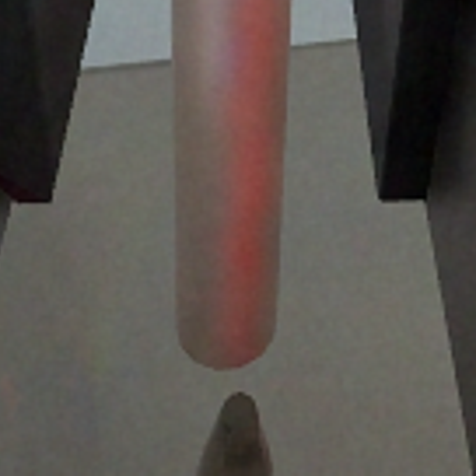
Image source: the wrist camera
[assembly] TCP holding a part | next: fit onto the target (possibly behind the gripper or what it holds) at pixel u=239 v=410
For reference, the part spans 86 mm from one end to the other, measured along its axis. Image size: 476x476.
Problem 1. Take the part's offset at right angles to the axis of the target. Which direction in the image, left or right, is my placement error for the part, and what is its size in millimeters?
Left, 2.2 mm
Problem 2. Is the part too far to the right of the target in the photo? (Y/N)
N
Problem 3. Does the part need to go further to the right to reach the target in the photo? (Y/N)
Y
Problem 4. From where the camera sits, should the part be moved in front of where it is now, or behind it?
in front
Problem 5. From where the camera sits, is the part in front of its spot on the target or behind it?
behind
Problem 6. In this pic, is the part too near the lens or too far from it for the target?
Too far
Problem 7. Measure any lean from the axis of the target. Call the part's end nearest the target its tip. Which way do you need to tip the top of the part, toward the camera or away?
toward
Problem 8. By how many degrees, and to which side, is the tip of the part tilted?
1.9° to the right
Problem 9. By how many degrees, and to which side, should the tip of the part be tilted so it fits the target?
1.9° to the left
